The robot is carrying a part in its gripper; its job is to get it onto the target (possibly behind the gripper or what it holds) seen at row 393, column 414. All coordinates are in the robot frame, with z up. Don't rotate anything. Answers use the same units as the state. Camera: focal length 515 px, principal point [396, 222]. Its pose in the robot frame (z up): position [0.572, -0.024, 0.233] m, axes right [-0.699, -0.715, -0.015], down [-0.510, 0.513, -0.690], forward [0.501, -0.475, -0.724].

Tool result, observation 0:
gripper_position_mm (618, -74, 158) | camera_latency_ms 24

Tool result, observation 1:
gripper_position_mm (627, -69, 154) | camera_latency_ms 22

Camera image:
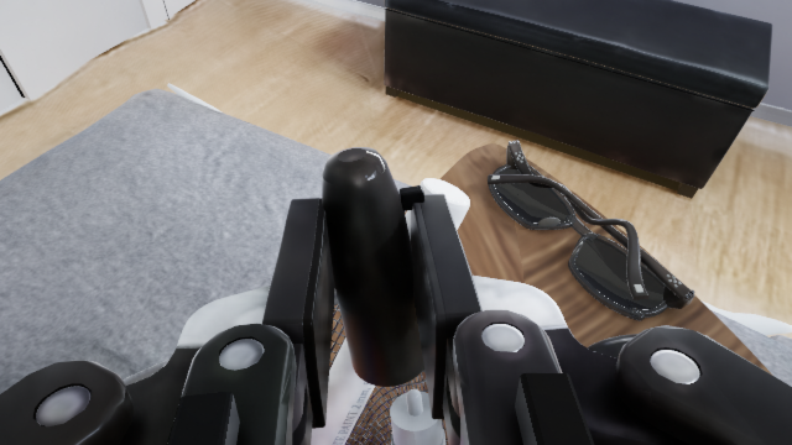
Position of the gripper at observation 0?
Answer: (618, -74, 158)

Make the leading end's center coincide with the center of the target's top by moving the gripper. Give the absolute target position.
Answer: (624, -74, 131)
